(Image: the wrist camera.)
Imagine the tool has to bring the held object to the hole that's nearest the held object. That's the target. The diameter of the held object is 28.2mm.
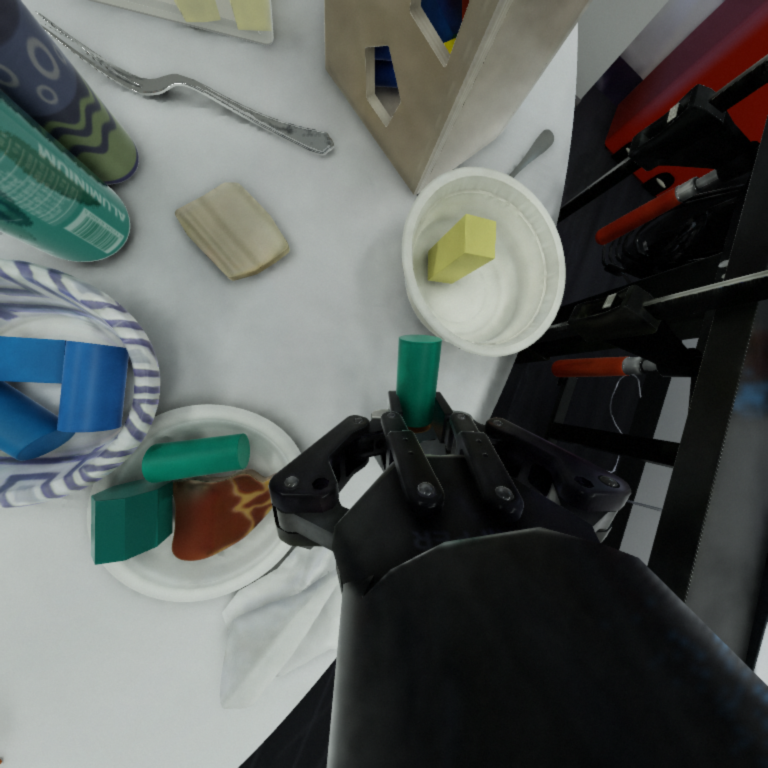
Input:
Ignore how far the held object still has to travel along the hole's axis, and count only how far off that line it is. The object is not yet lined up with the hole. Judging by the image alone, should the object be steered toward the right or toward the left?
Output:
Toward the left

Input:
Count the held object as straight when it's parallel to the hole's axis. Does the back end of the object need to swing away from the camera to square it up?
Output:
Yes
